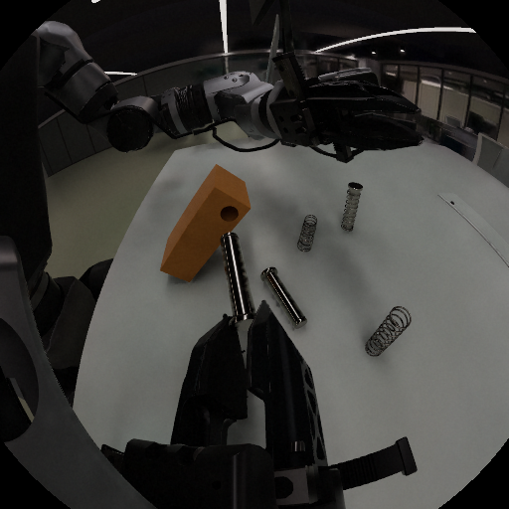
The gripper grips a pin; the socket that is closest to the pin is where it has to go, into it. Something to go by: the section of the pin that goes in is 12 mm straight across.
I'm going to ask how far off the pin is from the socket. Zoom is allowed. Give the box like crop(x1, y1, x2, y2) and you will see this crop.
crop(150, 180, 290, 320)
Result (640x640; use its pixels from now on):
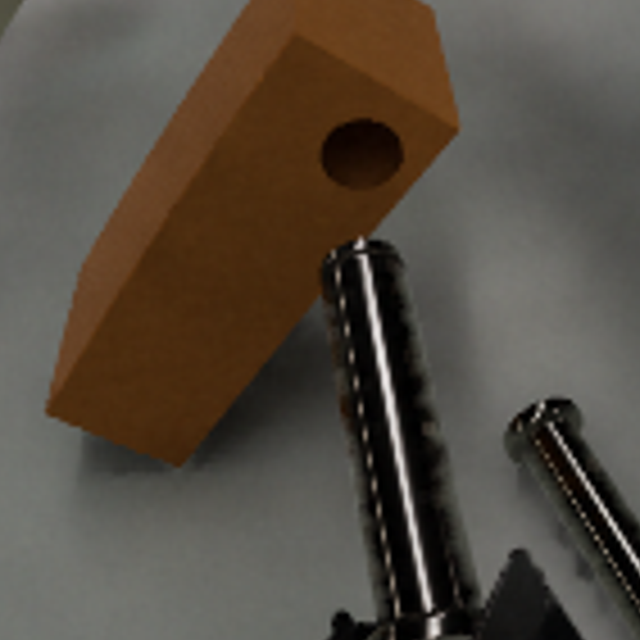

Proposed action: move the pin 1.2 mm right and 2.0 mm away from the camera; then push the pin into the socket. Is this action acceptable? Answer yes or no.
No. Swing the pin's rear end 5° left and 9° towards the camera, pivoting on its leading end. Then make that move, and slide it straight in.
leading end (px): (361, 266)
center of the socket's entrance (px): (361, 155)
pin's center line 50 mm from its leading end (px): (427, 597)
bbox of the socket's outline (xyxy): [320, 119, 403, 189]
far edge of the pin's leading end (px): (363, 294)
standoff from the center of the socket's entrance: 31.9 mm
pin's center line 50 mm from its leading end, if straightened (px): (385, 567)
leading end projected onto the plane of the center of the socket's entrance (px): (353, 145)
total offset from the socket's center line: 2.3 mm
